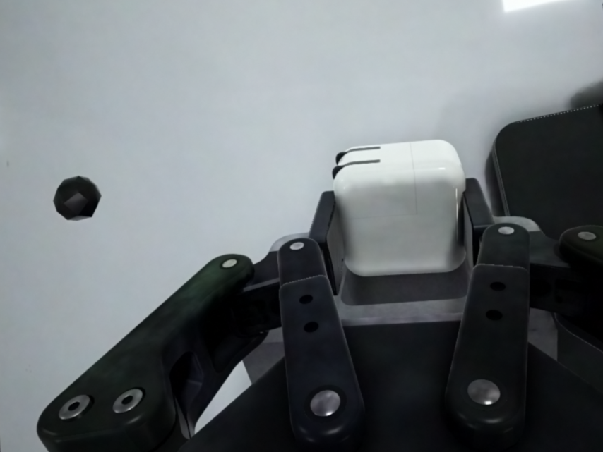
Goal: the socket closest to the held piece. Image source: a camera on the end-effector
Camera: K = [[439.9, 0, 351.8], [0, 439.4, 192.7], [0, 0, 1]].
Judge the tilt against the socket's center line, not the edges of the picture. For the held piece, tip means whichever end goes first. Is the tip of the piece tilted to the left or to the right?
The tip is tilted to the left.
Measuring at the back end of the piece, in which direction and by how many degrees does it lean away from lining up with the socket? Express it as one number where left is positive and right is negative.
-4°
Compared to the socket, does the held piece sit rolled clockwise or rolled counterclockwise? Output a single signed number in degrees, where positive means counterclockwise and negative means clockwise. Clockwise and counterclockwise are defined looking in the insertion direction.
+3
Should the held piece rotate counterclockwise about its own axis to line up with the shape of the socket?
no
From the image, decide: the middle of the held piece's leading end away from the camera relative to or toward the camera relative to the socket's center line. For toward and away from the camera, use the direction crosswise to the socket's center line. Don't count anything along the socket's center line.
away
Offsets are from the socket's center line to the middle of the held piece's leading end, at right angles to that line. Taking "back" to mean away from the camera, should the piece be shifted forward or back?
forward
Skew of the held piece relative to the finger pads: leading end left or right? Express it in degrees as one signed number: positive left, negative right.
+1
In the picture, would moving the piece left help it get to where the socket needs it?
Yes
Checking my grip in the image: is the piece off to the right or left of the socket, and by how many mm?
Right, 1.1 mm
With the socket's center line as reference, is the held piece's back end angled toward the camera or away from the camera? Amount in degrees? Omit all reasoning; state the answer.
1° toward
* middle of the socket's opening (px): (404,275)
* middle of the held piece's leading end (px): (404,257)
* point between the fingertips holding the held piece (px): (400,208)
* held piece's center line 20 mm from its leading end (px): (400,214)
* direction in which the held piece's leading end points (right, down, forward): [0.12, 0.89, 0.45]
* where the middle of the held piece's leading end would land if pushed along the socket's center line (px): (404,261)
